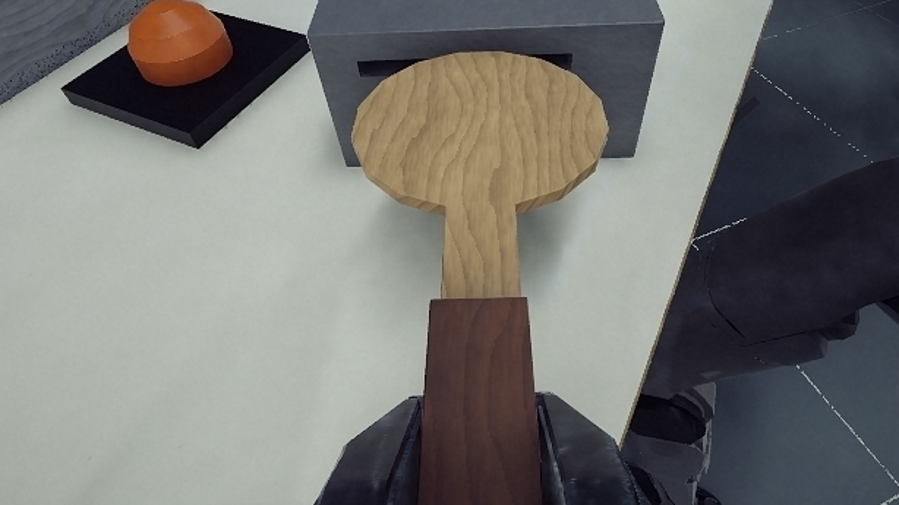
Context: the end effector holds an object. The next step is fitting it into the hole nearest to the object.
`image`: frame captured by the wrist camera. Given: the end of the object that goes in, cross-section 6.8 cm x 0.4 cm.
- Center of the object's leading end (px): (478, 56)
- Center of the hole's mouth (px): (464, 65)
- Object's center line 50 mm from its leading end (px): (479, 161)
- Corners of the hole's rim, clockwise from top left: (356, 61), (572, 53), (571, 69), (360, 77)
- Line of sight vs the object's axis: 31°
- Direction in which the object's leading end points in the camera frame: [-0.01, -0.70, 0.71]
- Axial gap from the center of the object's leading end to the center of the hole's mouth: 4 mm
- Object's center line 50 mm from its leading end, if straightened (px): (480, 169)
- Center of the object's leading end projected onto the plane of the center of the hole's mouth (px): (478, 49)
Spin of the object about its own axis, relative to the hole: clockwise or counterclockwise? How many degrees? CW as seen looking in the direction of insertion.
0°
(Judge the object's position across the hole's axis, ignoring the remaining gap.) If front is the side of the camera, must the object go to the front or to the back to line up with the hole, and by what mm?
To the back, 6 mm.
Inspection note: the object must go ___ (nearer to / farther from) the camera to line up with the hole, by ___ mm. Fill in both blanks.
Farther from, 6 mm
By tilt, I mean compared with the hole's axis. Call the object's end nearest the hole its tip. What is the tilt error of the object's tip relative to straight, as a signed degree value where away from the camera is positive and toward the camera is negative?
+3°
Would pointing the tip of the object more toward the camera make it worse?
No
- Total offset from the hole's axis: 8 mm
